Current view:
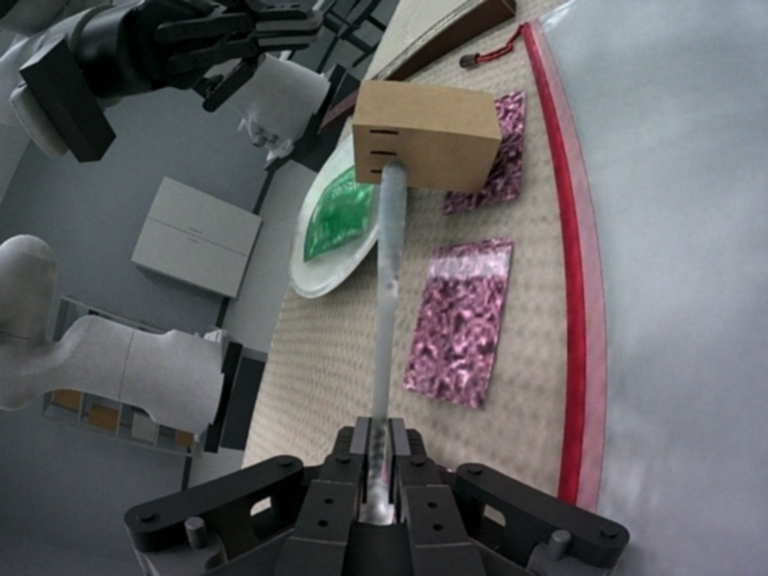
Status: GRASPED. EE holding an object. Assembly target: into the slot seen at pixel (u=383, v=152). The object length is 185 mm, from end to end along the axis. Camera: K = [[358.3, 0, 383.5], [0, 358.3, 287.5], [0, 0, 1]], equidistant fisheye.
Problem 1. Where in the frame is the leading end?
[395, 160]

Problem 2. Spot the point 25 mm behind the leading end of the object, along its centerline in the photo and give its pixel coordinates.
[392, 202]

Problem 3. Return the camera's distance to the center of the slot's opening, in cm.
19.2 cm

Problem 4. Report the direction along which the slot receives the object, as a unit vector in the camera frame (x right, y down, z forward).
[0.08, -0.91, 0.40]

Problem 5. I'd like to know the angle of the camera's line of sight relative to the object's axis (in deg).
56

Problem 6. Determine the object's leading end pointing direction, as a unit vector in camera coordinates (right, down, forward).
[0.06, -0.97, 0.23]

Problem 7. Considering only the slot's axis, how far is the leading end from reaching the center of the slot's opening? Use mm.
4.2 mm

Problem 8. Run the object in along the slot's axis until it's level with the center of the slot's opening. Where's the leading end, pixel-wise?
[395, 154]

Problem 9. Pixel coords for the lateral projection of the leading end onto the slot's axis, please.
[382, 158]

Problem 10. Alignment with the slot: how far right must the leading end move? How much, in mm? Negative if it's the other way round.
-6.6

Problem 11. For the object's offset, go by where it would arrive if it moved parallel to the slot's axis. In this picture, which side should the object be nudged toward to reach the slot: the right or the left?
It should be nudged toward the left.

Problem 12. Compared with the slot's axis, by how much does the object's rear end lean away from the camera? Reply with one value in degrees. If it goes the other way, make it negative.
+10

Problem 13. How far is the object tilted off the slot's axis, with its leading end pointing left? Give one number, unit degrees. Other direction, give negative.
+1
